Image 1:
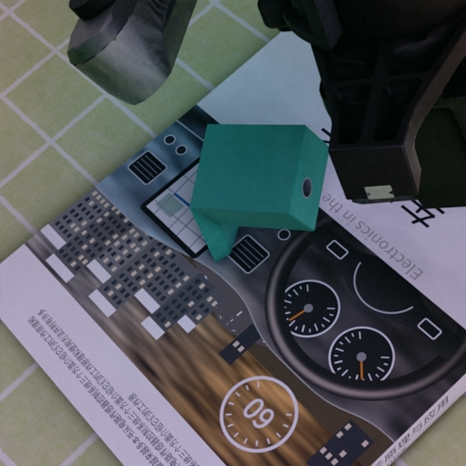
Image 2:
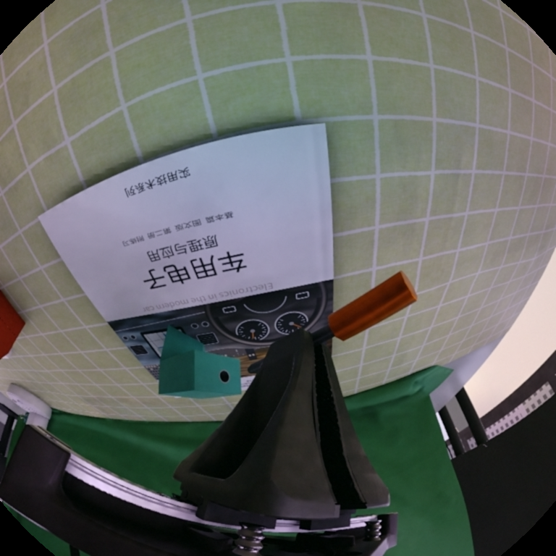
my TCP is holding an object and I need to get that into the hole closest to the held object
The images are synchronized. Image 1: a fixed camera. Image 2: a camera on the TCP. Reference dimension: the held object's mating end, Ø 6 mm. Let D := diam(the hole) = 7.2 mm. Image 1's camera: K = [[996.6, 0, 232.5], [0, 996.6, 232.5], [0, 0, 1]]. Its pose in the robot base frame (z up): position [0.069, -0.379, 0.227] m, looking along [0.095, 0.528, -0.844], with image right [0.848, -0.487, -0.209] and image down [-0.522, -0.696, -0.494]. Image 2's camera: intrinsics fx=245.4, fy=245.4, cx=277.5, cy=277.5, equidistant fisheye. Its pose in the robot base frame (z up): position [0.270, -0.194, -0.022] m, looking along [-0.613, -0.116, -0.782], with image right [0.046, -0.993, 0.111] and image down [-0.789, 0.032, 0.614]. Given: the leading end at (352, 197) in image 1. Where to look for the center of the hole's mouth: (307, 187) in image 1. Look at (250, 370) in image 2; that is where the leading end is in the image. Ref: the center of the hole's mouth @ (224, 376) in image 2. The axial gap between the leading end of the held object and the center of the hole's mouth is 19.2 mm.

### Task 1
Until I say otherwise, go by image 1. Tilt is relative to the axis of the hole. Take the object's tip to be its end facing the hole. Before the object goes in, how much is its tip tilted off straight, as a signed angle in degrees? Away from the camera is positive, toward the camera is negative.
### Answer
-7°
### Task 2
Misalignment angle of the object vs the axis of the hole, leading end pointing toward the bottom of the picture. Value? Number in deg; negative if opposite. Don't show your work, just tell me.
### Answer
7
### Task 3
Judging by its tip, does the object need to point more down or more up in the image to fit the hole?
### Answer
up
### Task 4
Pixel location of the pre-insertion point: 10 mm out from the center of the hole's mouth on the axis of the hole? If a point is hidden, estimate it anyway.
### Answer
(330, 188)
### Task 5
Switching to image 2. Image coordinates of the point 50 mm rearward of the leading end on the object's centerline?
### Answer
(319, 336)
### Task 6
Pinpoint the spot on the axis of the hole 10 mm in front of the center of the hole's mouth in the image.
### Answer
(235, 374)
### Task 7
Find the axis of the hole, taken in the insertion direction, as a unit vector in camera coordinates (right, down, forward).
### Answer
[-0.78, 0.40, 0.49]
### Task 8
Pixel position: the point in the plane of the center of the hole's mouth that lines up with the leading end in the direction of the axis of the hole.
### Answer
(227, 375)
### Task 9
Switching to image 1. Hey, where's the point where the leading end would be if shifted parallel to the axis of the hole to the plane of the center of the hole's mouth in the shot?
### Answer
(306, 195)
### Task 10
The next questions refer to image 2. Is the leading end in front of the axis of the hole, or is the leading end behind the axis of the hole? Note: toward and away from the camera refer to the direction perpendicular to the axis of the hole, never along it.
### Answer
behind
